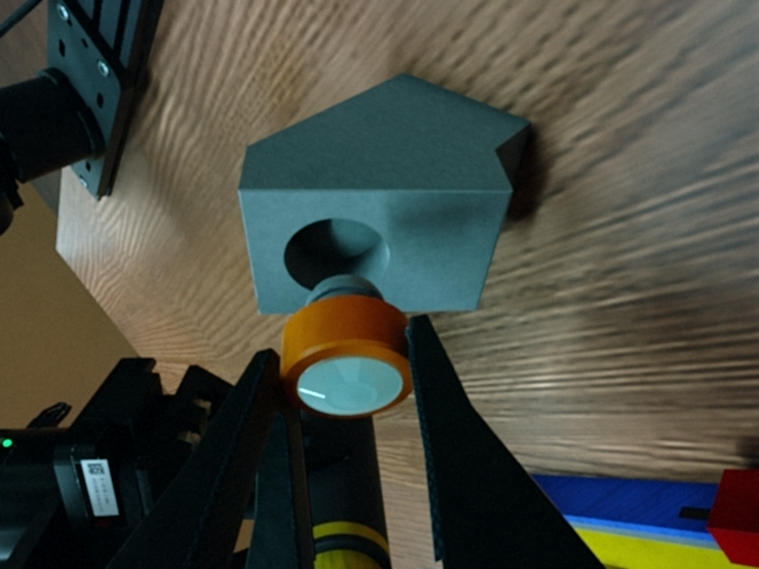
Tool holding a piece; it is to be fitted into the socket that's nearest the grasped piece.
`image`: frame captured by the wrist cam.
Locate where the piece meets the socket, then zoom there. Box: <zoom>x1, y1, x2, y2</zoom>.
<zoom>170, 60, 520, 410</zoom>
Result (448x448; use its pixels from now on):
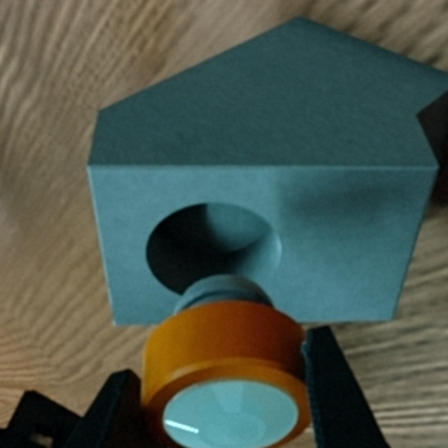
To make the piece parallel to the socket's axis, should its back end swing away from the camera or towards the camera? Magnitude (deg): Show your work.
If it were straight, the piece would be seen about 47° from end-on
It's seen about 48° from end-on
Its back end leans 48 - 47 = 1° away from the camera, so its leading end points towards the camera
So: Towards, 1°
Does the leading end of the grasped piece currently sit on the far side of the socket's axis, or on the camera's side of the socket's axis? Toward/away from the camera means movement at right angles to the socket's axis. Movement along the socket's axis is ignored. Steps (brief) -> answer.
Leading end at (224, 304), socket at (213, 255)
Gap along the axis ≈ 26.1 mm
Pushed straight in, it lands at (221, 223)
Its miss has a component of 31.9 px towards the camera
Scale that way ≈ 3.11 px/mm
Offset = 31.9 / 3.11 = 10.3 mm
So: Camera's side
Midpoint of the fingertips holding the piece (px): (228, 369)
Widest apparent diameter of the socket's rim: 135 px
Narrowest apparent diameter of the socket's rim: 99 px
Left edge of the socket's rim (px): (145, 257)
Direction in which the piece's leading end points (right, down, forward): [-0.09, -0.72, 0.69]
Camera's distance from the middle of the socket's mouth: 15.8 cm
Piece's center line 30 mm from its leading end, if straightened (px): (230, 430)
